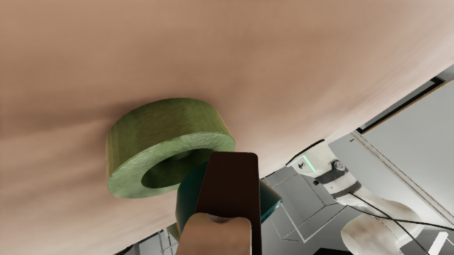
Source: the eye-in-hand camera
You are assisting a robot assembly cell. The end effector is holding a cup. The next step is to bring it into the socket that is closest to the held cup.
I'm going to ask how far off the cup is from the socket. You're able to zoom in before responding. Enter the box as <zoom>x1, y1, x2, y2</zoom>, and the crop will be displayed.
<zoom>110, 90, 270, 250</zoom>
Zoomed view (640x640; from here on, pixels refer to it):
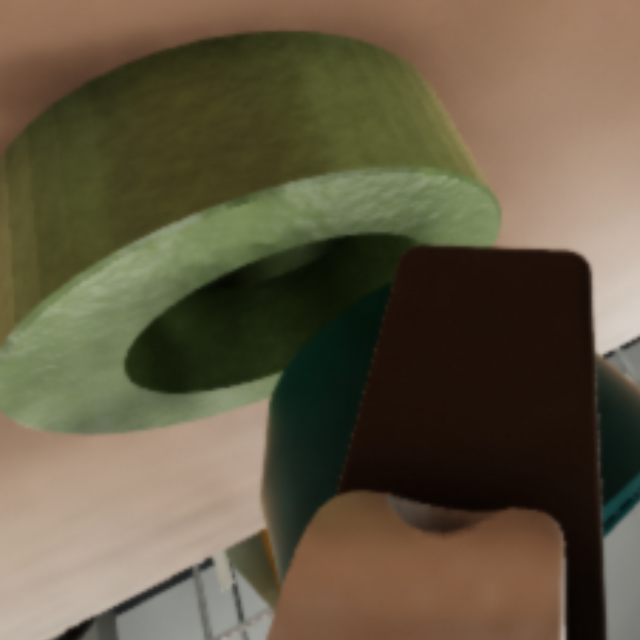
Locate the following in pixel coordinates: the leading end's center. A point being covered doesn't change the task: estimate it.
(382, 354)
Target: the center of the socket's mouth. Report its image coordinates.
(295, 318)
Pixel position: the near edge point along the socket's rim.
(263, 257)
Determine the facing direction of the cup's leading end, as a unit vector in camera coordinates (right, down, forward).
[-0.59, -0.58, 0.56]
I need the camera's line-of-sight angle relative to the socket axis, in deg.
69
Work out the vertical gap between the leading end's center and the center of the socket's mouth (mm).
15.5
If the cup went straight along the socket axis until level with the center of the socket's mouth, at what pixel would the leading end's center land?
(354, 282)
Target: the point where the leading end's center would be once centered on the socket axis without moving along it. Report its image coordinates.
(319, 391)
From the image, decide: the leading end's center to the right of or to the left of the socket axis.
Right
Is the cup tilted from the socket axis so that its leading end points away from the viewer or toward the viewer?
Away
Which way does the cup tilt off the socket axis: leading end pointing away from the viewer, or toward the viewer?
Away
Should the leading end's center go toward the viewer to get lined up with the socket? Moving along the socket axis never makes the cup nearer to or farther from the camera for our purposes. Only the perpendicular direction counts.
No
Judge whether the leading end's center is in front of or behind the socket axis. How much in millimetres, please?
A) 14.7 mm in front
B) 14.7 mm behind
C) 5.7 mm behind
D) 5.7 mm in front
D
